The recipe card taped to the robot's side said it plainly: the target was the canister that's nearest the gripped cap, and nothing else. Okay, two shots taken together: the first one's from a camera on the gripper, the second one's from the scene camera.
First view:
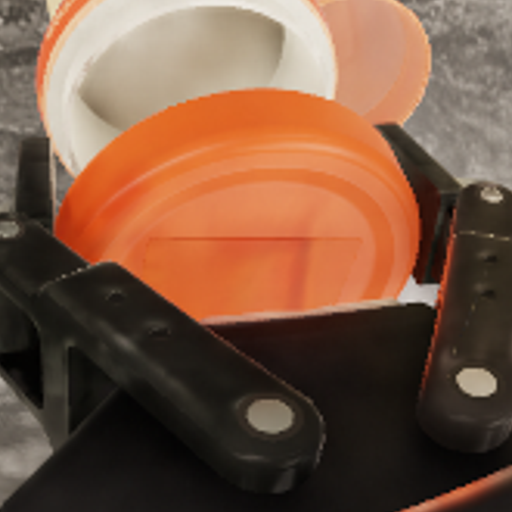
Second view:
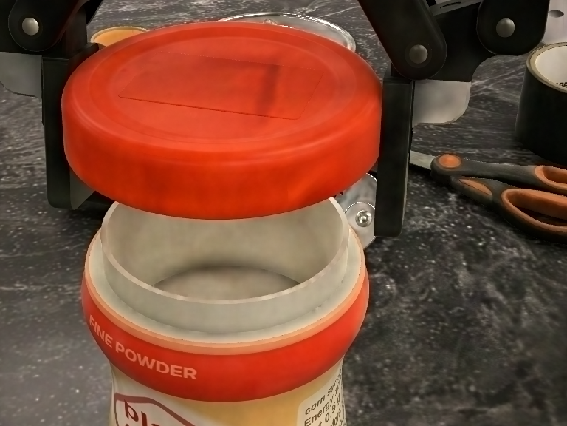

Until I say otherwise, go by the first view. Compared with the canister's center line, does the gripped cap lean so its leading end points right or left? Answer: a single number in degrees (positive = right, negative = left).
+1
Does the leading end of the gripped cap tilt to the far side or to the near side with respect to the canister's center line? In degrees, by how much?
1° to the far side
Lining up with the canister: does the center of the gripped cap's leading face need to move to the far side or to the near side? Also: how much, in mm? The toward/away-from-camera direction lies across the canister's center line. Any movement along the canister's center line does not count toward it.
8 mm to the near side
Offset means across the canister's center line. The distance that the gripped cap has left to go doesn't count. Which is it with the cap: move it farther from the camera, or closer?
Move it closer to the camera, 8 mm.
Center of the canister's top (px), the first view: [201, 124]
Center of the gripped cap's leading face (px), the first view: [232, 242]
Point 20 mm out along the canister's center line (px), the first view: [218, 178]
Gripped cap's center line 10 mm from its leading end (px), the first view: [242, 277]
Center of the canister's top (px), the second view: [225, 225]
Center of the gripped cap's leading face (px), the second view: [224, 133]
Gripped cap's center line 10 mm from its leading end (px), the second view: [223, 95]
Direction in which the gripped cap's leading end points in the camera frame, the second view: [-0.01, 0.84, 0.54]
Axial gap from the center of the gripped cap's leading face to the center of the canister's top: 31 mm
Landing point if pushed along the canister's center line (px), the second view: [225, 243]
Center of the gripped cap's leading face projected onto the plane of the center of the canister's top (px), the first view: [205, 151]
